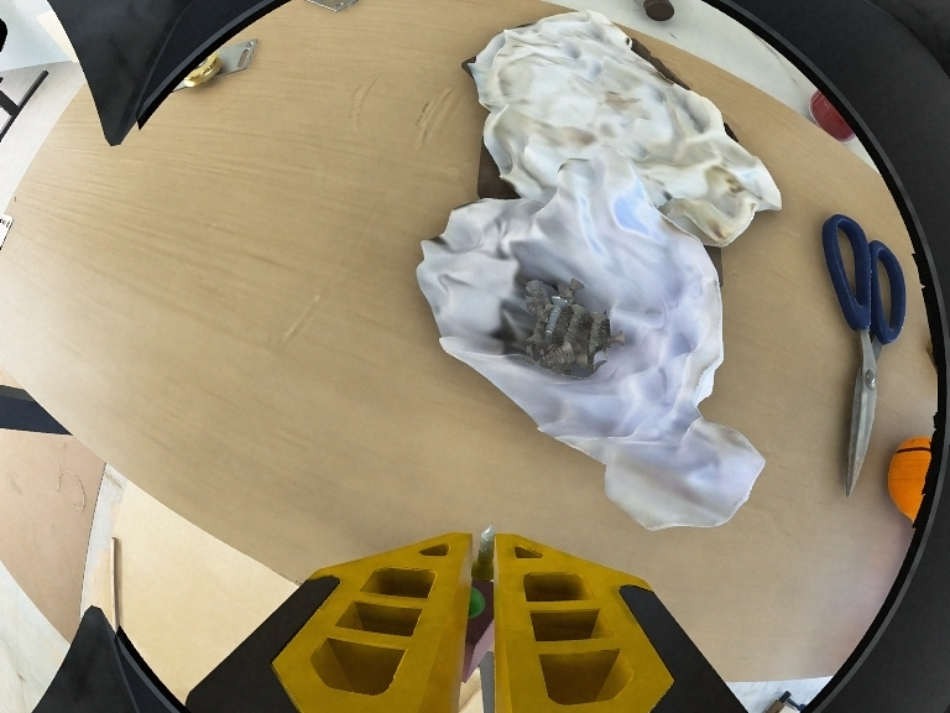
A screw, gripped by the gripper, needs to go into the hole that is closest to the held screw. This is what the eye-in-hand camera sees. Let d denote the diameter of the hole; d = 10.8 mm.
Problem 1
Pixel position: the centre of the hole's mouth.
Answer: [461, 601]
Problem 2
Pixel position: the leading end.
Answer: [482, 572]
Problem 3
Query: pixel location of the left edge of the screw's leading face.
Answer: [467, 570]
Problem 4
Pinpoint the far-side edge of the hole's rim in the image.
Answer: [464, 586]
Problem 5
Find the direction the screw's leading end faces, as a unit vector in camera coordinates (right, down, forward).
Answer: [-0.11, 0.94, 0.32]
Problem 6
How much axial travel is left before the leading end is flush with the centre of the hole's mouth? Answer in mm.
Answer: 16.0 mm
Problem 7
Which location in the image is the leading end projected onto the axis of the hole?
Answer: [468, 561]
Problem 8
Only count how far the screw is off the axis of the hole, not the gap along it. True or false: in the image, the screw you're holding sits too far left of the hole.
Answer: False
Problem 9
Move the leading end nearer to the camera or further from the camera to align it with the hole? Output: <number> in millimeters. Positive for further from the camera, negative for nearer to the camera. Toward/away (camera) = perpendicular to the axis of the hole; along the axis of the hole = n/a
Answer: +3.0
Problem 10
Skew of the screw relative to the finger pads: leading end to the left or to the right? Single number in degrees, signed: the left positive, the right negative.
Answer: +7
